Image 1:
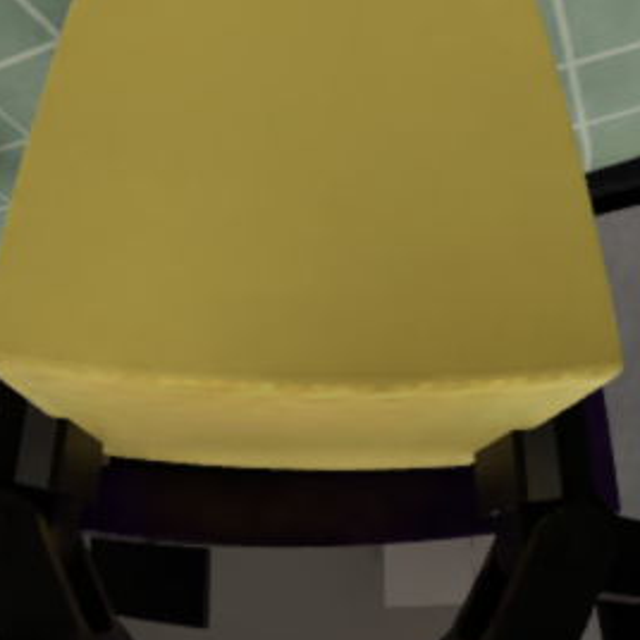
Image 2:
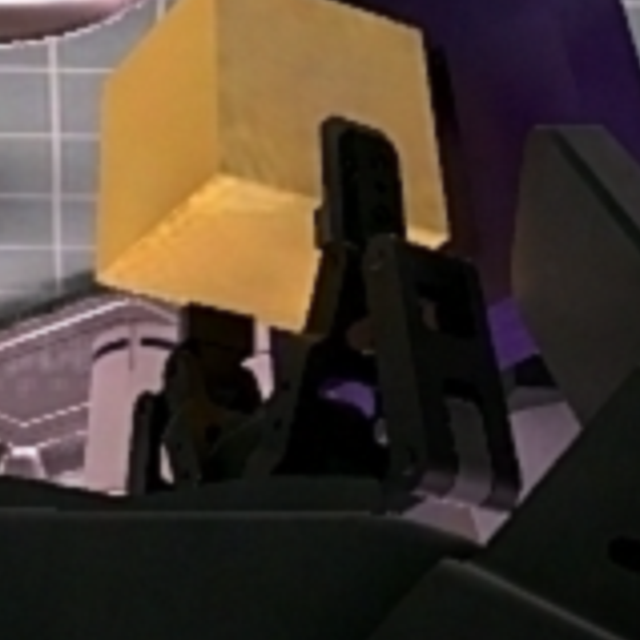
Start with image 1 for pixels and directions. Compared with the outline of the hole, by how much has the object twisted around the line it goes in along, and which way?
Clockwise, 2°.
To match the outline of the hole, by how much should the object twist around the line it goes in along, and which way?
Anticlockwise, 2°.
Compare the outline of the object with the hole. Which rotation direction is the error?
Clockwise
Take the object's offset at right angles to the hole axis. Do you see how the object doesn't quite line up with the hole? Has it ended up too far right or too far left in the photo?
It's ended up too far right.
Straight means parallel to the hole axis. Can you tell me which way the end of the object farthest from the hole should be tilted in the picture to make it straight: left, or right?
Right
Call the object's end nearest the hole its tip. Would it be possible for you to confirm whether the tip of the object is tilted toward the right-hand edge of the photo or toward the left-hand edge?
It is tilted toward the right-hand edge.
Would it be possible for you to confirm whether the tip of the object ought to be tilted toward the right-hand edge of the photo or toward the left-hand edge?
It ought to be tilted toward the left-hand edge.
